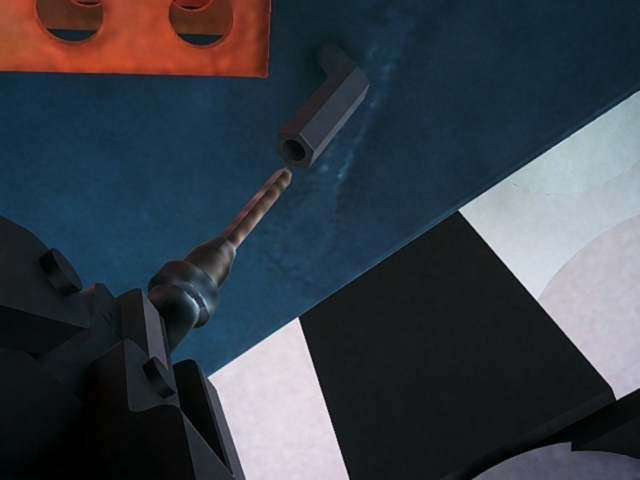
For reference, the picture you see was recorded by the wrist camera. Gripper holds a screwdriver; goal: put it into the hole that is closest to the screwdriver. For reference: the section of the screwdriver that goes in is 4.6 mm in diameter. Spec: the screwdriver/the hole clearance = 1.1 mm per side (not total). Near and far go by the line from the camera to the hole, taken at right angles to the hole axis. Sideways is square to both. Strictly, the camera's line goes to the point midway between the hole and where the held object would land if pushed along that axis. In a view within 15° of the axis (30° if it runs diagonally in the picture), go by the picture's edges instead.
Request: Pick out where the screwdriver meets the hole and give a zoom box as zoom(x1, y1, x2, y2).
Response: zoom(230, 120, 370, 260)
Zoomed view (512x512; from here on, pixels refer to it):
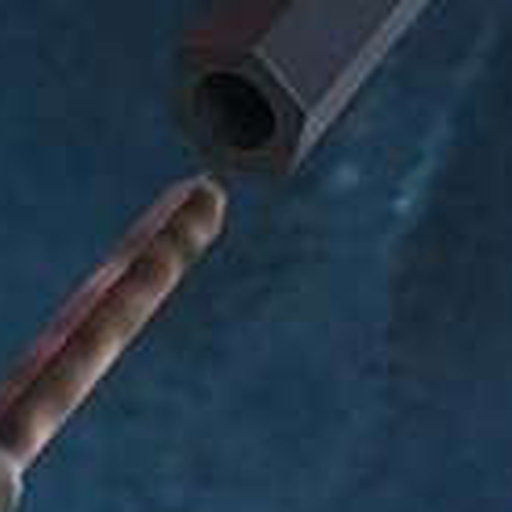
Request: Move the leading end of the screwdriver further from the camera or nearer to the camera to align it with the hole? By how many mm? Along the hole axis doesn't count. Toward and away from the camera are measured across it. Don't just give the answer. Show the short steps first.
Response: Leading end at (214, 183), hole at (233, 111)
Gap along the axis ≈ 10.7 mm
Pushed straight in, it lands at (283, 99)
Its miss has a component of 41.2 px nearer to the camera
Scale that way ≈ 9.92 px/mm
Offset = 41.2 / 9.92 = 4.2 mm
Answer: Further, 4.2 mm
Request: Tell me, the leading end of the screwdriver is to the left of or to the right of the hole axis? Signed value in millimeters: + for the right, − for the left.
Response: 2.2
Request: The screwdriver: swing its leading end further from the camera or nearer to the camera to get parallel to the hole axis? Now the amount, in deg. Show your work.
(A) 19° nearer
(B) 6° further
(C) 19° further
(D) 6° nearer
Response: If it were straight, the screwdriver would be seen about 46° from end-on
It's seen about 40° from end-on
Its back end leans 46 - 40 = 6° nearer to the camera, so its leading end points further from the camera
Answer: D
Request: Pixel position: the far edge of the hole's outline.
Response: (213, 136)
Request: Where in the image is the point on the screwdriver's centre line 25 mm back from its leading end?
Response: (46, 383)
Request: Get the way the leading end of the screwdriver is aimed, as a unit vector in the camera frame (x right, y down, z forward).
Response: [0.39, -0.57, 0.73]
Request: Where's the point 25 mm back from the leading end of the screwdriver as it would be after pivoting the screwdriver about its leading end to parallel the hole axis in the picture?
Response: (30, 406)
